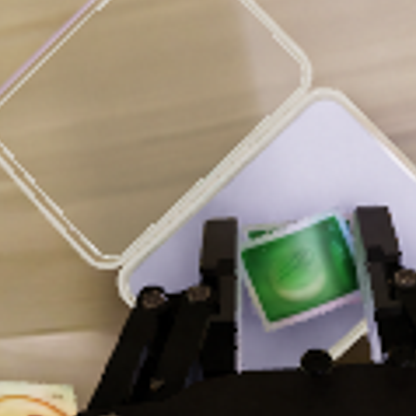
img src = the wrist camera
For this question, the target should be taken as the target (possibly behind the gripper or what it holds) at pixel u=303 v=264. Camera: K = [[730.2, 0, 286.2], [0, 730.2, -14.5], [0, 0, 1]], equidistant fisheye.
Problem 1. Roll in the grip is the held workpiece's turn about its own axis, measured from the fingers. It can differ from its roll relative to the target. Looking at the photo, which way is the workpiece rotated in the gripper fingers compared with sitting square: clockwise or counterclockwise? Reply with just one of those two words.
counterclockwise

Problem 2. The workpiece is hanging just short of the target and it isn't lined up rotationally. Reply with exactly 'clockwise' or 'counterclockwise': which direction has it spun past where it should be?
counterclockwise
